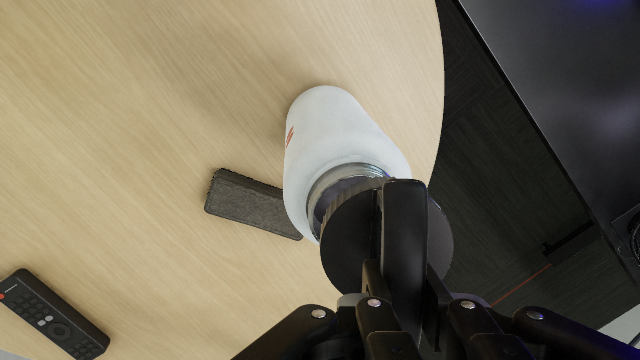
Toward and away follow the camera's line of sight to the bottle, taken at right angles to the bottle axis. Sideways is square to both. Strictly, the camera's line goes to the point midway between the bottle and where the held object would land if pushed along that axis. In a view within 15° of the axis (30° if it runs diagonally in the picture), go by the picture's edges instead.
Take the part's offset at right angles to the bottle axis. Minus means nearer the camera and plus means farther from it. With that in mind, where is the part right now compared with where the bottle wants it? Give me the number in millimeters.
+4.8 mm
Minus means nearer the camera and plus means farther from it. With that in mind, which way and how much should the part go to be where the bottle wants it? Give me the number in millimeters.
-4.8 mm
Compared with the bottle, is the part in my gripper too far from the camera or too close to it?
It's too far from the camera.
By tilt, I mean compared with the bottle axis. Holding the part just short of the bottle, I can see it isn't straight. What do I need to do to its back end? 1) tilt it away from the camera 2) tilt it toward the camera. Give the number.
1
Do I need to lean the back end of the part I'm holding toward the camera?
No.
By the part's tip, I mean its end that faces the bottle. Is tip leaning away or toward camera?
away
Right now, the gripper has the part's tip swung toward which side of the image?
Right
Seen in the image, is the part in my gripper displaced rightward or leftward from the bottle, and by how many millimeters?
Rightward, 9.5 mm
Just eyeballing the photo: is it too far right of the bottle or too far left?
It's too far right.
